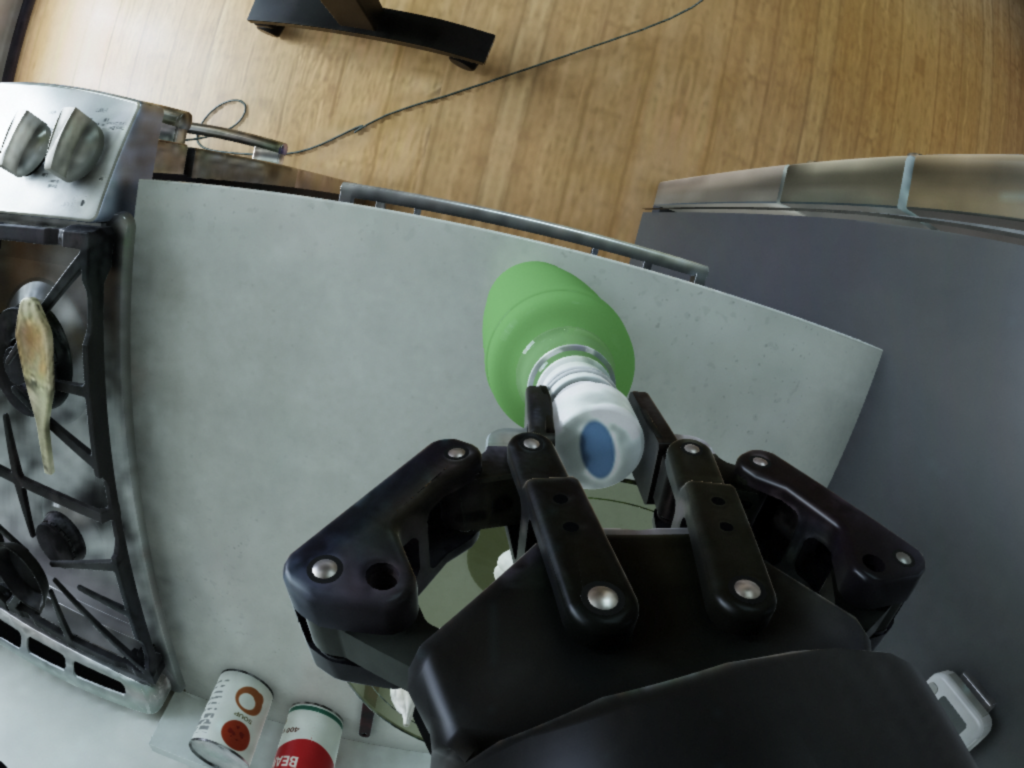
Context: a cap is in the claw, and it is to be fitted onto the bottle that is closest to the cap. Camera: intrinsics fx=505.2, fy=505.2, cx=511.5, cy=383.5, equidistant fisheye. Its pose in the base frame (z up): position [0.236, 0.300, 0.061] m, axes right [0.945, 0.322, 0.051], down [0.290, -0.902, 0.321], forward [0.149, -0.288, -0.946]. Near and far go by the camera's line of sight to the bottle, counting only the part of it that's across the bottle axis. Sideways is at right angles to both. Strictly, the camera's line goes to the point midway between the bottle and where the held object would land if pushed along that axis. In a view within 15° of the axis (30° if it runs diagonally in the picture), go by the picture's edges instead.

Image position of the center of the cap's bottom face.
(589, 424)
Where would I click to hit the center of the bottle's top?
(583, 412)
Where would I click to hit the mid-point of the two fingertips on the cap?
(584, 415)
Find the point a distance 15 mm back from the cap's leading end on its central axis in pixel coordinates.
(596, 447)
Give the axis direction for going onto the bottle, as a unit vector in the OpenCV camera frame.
[-0.05, -0.32, 0.95]
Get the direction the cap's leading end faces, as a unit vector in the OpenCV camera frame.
[-0.01, -0.39, 0.92]
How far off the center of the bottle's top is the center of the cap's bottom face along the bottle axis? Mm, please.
3.6 mm
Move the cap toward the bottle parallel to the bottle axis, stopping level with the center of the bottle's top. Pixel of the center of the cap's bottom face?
(587, 420)
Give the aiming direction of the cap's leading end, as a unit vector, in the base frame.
[0.02, 0.08, -1.00]
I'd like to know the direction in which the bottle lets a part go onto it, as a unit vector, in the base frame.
[0.00, 0.00, -1.00]
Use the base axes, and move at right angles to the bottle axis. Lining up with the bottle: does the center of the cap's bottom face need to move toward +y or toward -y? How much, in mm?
+y, 2.1 mm
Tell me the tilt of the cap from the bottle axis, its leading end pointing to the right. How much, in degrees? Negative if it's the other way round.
+4
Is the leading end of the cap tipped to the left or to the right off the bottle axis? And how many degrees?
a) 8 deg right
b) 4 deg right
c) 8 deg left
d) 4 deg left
b
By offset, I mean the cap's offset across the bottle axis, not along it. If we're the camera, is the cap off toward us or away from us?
away from us
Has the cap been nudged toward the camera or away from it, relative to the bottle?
Away from it
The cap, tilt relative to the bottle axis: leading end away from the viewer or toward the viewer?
Toward
